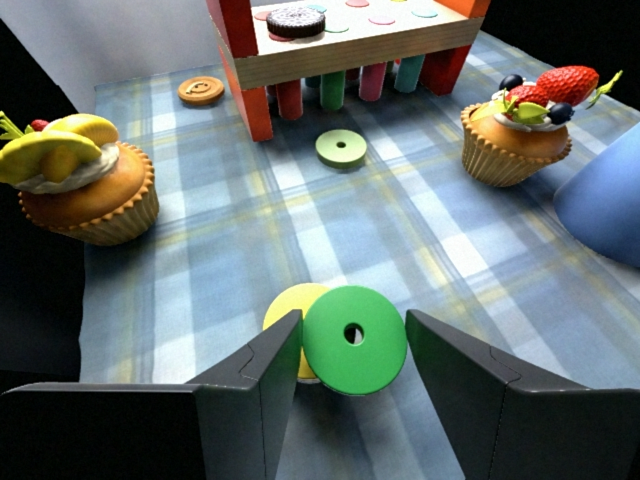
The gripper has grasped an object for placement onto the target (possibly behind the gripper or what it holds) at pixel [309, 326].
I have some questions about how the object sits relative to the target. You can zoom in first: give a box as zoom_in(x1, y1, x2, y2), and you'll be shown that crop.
zoom_in(240, 180, 530, 470)
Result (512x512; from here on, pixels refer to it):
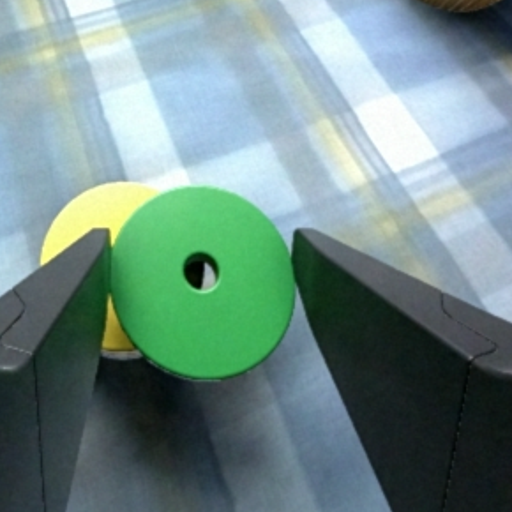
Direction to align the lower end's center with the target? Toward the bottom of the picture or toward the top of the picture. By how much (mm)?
6.2 mm up
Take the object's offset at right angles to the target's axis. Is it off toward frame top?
No
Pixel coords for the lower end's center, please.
[198, 278]
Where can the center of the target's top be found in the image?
[122, 258]
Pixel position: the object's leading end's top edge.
[192, 195]
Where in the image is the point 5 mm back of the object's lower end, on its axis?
[200, 274]
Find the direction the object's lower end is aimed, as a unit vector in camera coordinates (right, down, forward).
[0.02, 0.54, 0.84]
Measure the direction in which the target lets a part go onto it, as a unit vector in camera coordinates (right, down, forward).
[-0.01, 0.54, 0.84]
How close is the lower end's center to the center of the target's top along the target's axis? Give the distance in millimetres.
Unclear when looking along the axis: probably 2 to 15 mm. A side view would help.
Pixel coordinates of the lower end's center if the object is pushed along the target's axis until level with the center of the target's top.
[195, 283]
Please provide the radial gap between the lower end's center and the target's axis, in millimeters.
19.7
